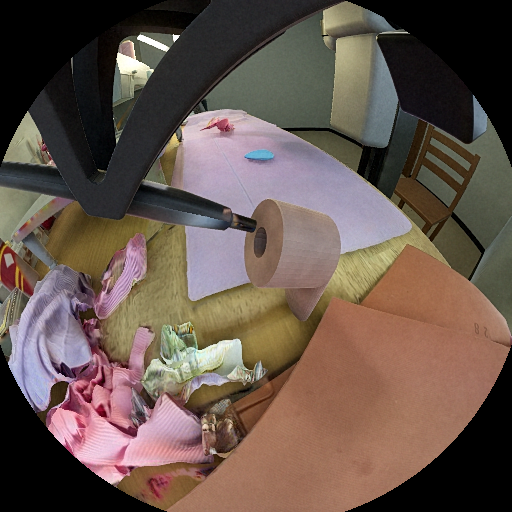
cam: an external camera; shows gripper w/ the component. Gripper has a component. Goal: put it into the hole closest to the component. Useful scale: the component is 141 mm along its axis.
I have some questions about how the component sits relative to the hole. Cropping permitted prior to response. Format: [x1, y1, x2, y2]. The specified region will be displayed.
[190, 130, 340, 280]
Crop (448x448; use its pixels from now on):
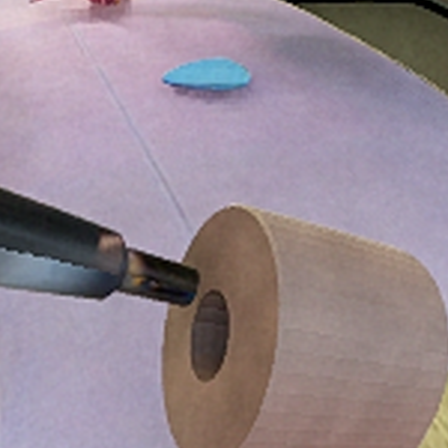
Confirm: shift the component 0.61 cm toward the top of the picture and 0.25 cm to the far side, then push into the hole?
Not yet. That move goes the wrong way. Swing the component's back end 6° toward the bottom of the picture and 5° to the far side, pivoting on its leading end. Move the component 0.61 cm toward the bottom of the picture and 0.25 cm to the far side. Then push it straight in.
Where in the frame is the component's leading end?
[189, 287]
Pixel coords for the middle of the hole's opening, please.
[208, 335]
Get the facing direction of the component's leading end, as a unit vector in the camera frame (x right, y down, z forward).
[0.85, 0.18, 0.49]
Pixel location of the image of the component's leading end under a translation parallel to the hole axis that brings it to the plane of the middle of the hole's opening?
[222, 293]
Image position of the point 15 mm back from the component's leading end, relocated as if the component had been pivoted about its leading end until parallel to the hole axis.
[78, 270]
